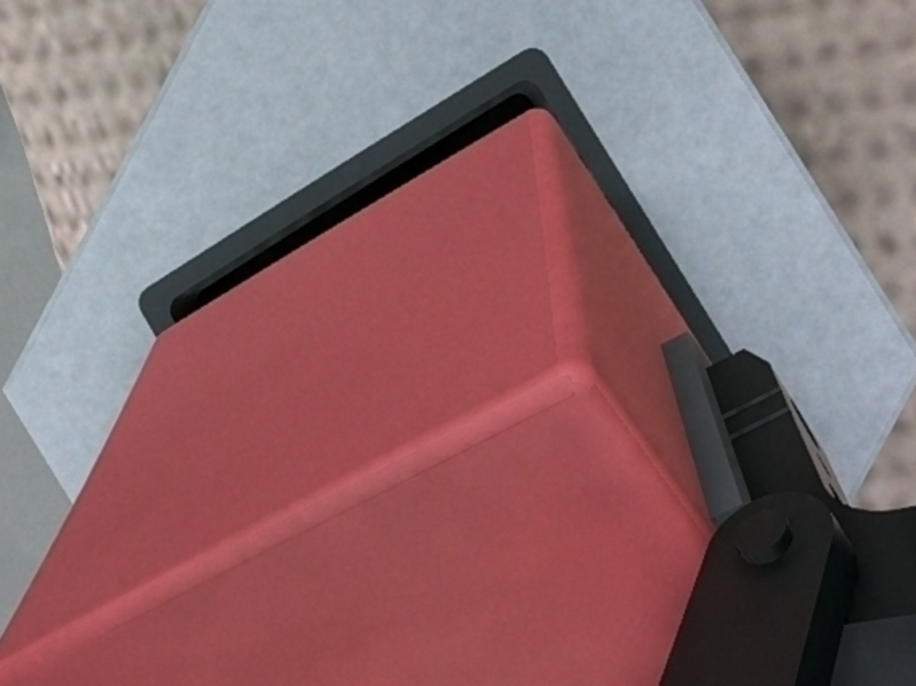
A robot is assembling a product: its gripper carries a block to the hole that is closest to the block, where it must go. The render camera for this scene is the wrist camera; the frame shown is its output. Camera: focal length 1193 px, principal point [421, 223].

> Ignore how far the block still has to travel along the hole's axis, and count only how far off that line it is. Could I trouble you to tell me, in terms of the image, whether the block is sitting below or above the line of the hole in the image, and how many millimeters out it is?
Below, 0.6 mm
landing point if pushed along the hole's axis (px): [464, 380]
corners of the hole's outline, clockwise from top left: [159, 305], [530, 73], [764, 448], [390, 677]
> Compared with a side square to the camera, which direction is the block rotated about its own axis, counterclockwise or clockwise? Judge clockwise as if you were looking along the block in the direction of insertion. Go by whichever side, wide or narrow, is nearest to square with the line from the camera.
counterclockwise
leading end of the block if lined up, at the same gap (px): [459, 394]
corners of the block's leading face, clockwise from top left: [146, 336], [542, 98], [775, 459], [402, 640]
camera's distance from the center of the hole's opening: 20.9 cm
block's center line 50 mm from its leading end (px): [462, 627]
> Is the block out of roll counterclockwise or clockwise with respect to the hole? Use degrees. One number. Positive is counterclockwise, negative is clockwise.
+1
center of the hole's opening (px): [459, 376]
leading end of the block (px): [464, 398]
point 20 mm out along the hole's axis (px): [459, 393]
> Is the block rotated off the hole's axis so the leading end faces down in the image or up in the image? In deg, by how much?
up, 24°
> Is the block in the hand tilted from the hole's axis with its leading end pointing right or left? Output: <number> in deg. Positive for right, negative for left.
+1
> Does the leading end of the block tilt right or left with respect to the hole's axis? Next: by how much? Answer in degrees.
right, 1°
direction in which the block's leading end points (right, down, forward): [0.04, -0.41, 0.91]
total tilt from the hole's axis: 24°
